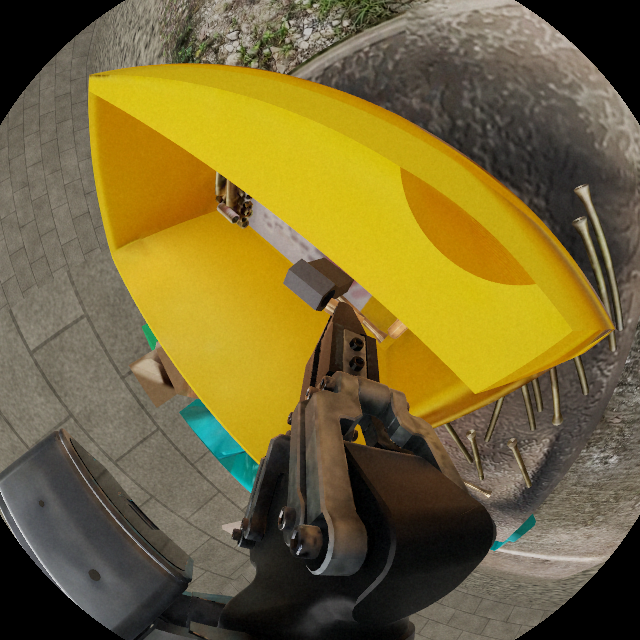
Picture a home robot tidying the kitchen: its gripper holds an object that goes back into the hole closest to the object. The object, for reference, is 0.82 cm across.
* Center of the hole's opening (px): (327, 298)
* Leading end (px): (327, 304)
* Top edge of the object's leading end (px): (332, 297)
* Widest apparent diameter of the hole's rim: 22 px
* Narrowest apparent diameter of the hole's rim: 6 px
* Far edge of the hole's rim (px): (330, 300)
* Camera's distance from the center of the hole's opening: 14.4 cm
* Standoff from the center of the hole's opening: 3 mm
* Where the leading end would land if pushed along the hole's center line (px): (323, 300)
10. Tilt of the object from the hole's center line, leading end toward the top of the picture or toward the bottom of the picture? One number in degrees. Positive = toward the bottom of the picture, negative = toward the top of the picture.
7.7
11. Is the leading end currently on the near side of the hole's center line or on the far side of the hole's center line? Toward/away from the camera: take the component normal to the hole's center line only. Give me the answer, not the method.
Near side
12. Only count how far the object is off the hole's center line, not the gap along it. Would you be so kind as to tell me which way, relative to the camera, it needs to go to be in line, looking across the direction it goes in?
Away from the camera
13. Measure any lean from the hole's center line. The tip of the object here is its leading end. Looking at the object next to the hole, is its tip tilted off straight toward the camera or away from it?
Its tip is tilted off toward the camera.
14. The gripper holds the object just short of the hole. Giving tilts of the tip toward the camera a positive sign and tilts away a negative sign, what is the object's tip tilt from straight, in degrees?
+12.1°
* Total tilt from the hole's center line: 14.3 degrees
